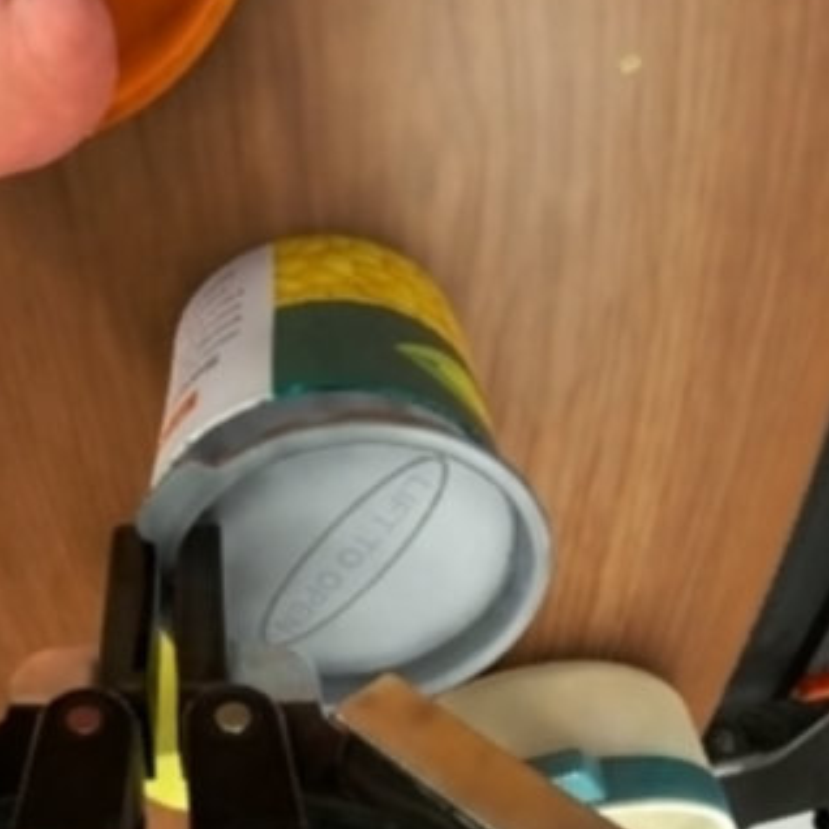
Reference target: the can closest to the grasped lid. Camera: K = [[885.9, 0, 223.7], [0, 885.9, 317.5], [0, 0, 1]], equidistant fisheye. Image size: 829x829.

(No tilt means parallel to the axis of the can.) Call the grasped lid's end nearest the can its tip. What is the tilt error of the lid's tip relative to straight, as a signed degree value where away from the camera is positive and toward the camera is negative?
+6°
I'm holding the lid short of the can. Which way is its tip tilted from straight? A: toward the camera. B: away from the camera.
B
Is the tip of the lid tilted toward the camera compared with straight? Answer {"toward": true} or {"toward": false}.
{"toward": false}
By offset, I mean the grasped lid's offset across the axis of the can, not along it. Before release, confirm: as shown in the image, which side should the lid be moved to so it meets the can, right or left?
Left
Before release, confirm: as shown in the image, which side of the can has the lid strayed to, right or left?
Right
